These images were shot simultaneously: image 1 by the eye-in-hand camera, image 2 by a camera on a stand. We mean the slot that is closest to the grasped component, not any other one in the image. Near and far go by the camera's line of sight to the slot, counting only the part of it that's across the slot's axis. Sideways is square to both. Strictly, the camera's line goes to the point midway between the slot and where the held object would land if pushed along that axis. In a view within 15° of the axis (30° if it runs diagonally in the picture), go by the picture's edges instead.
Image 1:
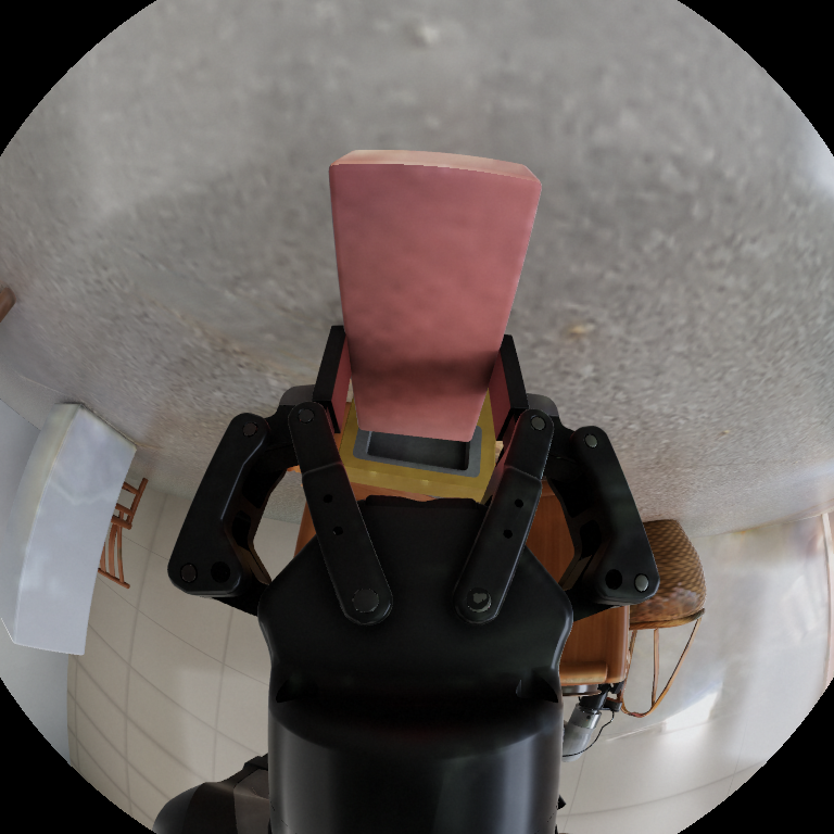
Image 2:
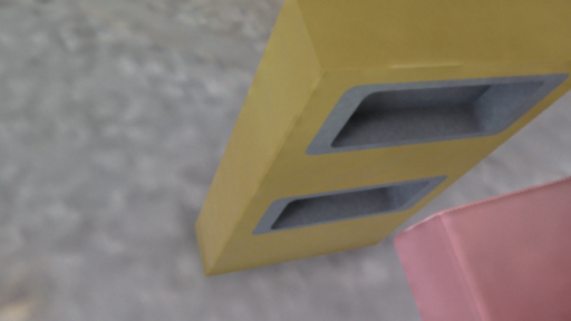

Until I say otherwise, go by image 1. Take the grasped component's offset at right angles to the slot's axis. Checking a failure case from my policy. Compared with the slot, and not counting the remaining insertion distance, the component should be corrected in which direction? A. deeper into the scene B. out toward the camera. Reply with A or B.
A
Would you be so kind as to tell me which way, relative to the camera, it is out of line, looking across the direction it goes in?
Toward the camera
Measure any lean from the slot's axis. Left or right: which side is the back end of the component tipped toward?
Left
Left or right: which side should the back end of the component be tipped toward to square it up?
Right
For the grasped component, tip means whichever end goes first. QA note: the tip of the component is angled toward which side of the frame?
Right
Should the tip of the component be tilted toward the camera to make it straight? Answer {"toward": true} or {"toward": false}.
{"toward": false}
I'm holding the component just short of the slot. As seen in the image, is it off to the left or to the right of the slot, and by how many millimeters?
To the left, 5 mm
